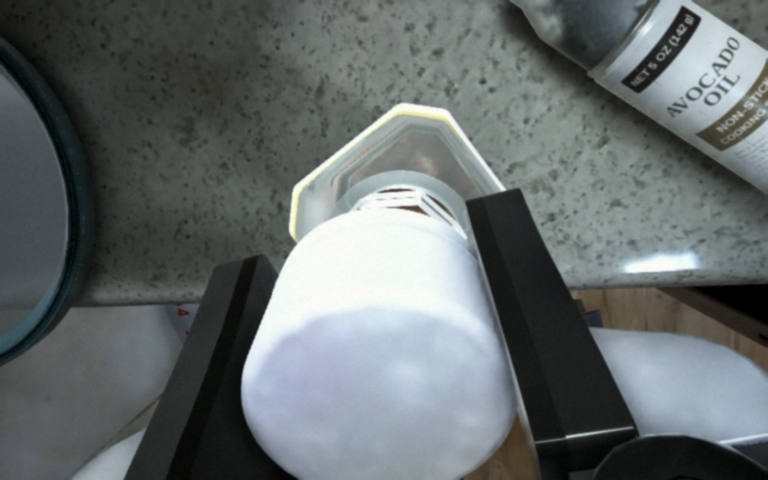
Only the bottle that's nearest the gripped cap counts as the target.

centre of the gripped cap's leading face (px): (384,303)
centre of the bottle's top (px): (394,271)
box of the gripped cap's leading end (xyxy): [278, 205, 491, 384]
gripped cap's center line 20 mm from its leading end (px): (379,399)
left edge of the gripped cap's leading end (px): (279,303)
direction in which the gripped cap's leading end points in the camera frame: [0.03, -0.40, 0.91]
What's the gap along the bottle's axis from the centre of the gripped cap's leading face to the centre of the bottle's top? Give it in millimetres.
Hard to tell when looking along the axis: about 5 to 16 mm. A look from the side would settle it.
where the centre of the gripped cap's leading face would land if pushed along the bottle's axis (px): (389,287)
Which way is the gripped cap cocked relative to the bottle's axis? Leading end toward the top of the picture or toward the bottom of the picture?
up
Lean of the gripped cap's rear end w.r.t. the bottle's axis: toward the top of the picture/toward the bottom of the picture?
down
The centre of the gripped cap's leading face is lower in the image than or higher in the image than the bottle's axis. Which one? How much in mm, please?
lower, 2.8 mm
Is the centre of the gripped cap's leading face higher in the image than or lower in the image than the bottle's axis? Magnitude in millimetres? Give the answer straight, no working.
lower, 2.8 mm
